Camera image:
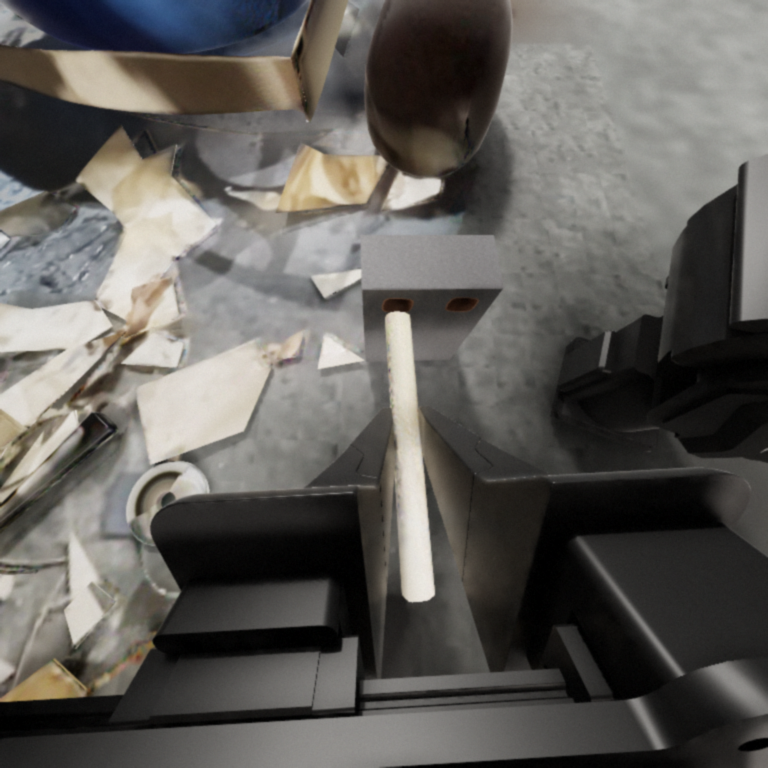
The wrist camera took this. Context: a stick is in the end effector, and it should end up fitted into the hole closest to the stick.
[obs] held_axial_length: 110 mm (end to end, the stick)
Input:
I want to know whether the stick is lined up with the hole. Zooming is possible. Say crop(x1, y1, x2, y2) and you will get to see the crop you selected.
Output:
crop(310, 260, 460, 410)
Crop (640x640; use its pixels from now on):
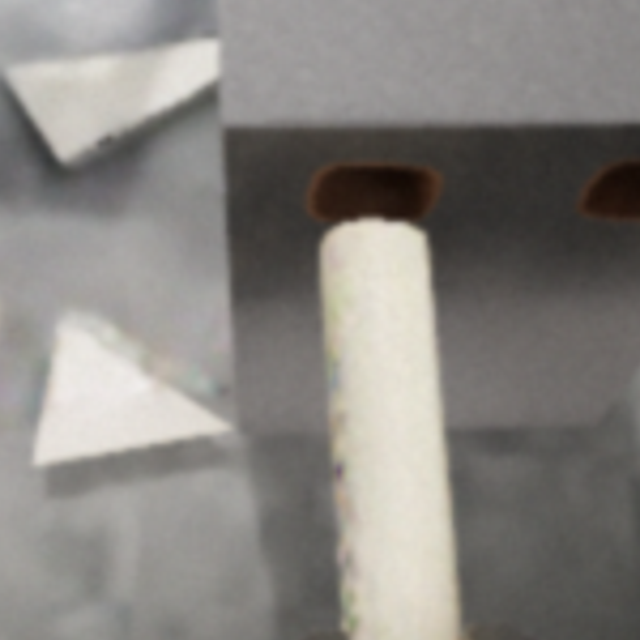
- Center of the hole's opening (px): (373, 195)
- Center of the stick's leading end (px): (371, 236)
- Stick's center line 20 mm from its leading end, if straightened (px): (382, 409)
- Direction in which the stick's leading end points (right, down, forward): [-0.05, -0.96, 0.27]
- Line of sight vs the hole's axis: 58°
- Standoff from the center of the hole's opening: 9 mm
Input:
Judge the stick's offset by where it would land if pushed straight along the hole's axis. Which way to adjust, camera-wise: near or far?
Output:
Far.
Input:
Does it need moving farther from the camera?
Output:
Yes.
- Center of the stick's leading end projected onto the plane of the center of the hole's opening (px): (366, 161)
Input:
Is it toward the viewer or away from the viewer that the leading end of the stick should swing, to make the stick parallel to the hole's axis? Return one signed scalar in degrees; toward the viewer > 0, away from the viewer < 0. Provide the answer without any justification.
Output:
0
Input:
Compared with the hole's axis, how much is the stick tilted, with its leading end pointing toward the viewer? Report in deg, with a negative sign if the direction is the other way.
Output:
0
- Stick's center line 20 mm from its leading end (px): (384, 410)
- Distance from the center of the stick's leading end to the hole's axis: 7 mm
